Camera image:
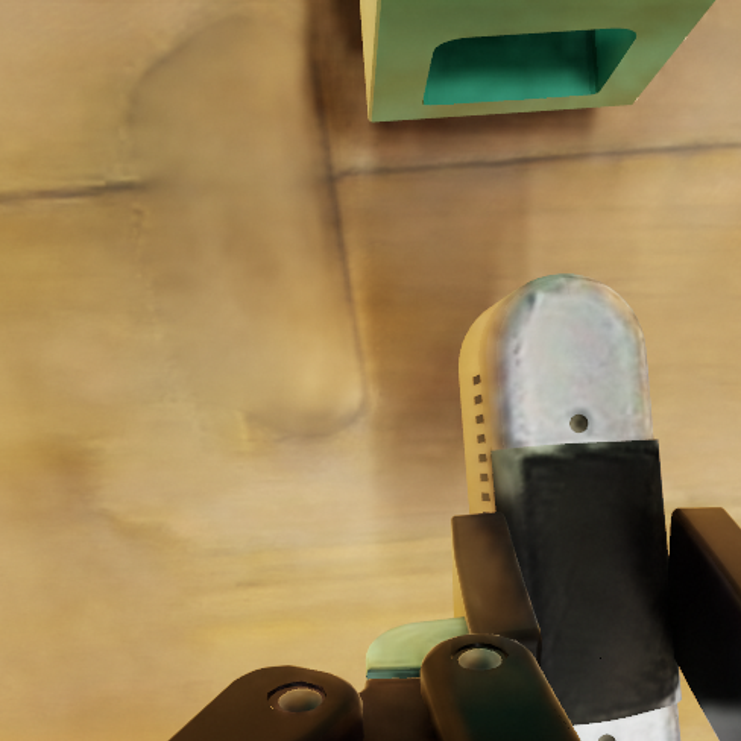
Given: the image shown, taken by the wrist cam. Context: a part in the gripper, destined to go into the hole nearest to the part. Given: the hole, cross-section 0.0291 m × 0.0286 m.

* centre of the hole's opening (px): (523, 69)
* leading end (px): (542, 284)
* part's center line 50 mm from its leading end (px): (571, 618)
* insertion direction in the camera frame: [-0.07, -1.00, 0.03]
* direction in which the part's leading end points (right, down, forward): [-0.08, -1.00, 0.03]
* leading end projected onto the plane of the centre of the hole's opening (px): (527, 74)
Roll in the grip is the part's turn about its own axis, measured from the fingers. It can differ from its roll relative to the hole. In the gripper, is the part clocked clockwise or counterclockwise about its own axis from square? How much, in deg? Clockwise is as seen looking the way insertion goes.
clockwise, 6.3 deg
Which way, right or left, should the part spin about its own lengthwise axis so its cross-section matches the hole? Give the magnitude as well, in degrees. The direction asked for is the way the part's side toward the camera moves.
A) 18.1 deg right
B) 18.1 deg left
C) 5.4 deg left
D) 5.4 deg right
C
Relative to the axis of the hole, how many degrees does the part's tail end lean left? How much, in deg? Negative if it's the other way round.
-0.6
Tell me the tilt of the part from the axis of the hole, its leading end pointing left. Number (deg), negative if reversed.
0.6
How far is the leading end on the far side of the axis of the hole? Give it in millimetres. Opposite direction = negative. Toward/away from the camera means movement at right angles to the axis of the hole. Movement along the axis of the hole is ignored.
3
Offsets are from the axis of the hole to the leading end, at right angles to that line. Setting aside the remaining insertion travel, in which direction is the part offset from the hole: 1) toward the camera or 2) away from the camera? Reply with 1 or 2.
2
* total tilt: 0.6 deg
